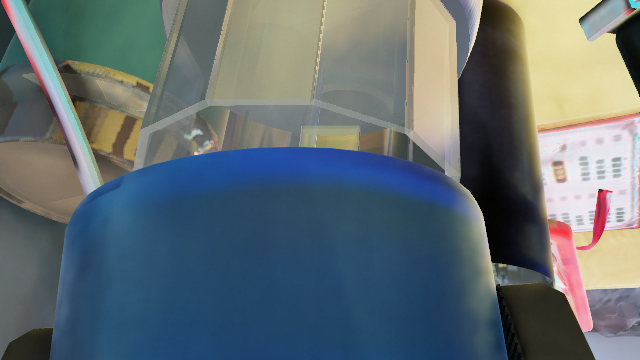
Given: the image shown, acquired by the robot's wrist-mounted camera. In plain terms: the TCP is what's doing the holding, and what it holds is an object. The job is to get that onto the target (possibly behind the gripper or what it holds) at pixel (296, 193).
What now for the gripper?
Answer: Tilt the object's back end 9 degrees left, pivoting on its leading end. Move the object 1.4 mm right and 3.1 mm away from the camera. Then push it straight on.

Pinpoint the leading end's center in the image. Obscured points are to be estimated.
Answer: [281, 240]

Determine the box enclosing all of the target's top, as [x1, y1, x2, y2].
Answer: [133, 97, 459, 249]

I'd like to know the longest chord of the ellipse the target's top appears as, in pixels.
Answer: 327

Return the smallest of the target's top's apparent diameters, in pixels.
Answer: 149

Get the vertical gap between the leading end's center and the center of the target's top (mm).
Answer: 10.3

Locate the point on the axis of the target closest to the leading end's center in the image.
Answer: [288, 248]

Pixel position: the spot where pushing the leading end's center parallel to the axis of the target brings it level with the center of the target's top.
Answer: [288, 184]
